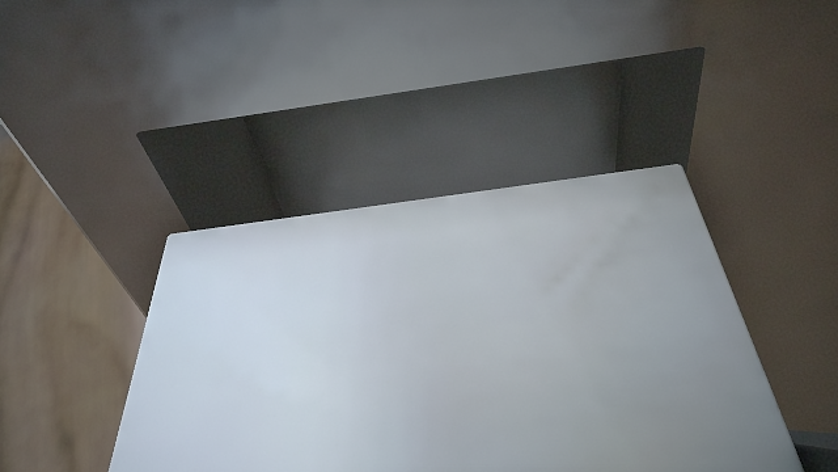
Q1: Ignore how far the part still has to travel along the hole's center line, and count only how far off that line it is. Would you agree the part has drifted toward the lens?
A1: No
